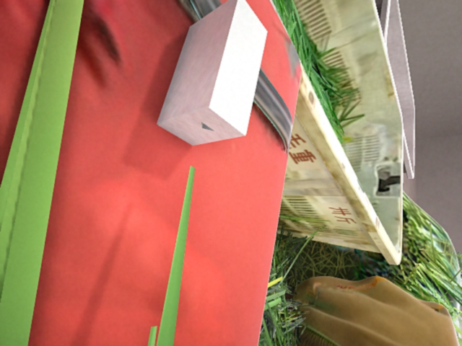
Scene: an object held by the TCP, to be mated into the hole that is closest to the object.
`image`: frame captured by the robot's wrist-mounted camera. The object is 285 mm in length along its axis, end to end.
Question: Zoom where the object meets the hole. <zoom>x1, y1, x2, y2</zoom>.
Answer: <zoom>90, 70, 290, 270</zoom>
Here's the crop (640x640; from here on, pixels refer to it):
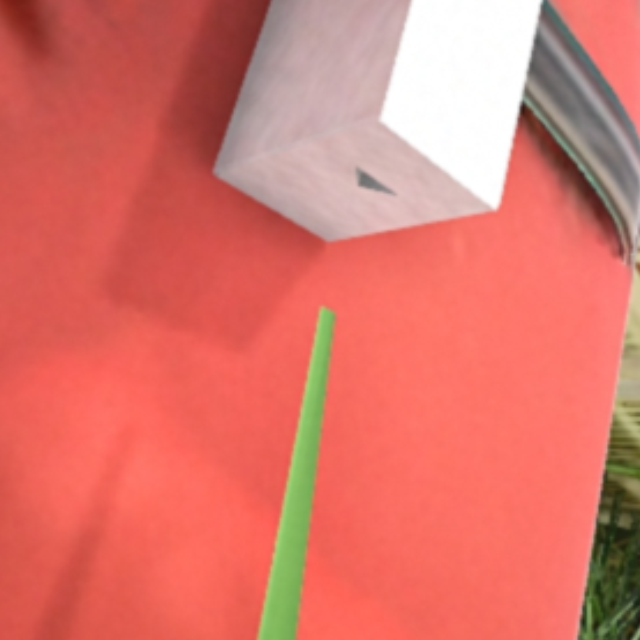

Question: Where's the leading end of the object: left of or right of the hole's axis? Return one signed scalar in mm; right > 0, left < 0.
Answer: -0.7

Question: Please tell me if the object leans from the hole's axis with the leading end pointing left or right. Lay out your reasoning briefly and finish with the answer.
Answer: Leading end at [326, 309]
20 mm back along its center line: [292, 519]
If it were straight, that would be at [270, 518]
The difference has a component of 21.5 px right
At about 11.58 px/mm, that's 21.5 / 11.58 = 1.9 mm
Its back end leans asin(1.9 / 20) = 5° that way, so its leading end points left
So: Left

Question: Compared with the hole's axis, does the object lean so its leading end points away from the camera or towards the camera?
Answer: Away

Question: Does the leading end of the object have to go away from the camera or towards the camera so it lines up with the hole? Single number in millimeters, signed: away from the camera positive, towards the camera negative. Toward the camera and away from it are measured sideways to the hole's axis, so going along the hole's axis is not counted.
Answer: +3.6

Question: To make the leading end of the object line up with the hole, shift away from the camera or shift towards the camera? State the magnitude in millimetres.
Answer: Away, 3.6 mm

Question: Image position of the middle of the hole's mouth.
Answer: [367, 183]

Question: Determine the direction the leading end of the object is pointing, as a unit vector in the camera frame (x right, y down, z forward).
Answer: [0.09, -0.92, 0.38]

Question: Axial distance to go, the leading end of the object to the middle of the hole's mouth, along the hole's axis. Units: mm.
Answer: 15.8 mm

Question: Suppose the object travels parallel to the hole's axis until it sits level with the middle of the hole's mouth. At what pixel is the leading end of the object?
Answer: [365, 166]

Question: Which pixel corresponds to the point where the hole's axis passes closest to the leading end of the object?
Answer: [330, 321]
